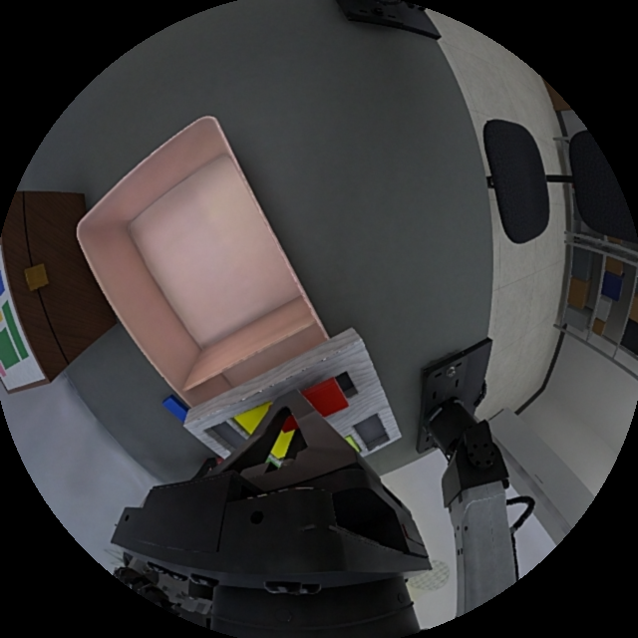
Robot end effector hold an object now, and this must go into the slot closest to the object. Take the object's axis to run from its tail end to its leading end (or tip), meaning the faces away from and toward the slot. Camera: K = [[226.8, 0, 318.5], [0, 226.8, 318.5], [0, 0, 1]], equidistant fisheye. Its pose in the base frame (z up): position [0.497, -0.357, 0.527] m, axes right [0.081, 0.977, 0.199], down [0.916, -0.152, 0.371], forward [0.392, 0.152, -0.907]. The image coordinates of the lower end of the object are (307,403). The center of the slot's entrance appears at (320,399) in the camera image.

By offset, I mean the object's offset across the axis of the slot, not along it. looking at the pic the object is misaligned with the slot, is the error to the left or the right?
to the left
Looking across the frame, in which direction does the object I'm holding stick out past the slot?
To the left.
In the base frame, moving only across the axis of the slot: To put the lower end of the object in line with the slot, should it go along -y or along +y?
+y
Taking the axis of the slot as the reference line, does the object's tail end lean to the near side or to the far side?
Near side
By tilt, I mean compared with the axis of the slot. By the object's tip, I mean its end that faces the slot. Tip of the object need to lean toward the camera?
Yes
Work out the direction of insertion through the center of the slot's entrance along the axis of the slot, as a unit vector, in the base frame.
[0.00, 0.00, -1.00]
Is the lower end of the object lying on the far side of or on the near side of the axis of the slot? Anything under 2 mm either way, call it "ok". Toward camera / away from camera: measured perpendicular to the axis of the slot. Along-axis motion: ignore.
Near side
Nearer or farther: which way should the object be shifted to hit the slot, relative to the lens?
Farther
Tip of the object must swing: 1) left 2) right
1
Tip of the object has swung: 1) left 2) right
2
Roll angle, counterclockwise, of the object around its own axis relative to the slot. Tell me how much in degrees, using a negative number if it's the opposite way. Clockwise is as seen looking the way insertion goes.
1
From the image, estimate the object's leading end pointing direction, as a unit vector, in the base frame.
[0.14, 0.12, -0.98]
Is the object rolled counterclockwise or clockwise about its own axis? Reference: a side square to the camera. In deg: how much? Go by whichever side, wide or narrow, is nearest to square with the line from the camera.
27° counterclockwise
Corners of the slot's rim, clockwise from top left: (279,404), (347,370), (359,393), (296,423)
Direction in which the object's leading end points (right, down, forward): [-0.07, -0.26, 0.96]
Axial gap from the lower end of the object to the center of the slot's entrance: 5.2 mm
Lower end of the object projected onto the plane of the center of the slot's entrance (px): (306,397)
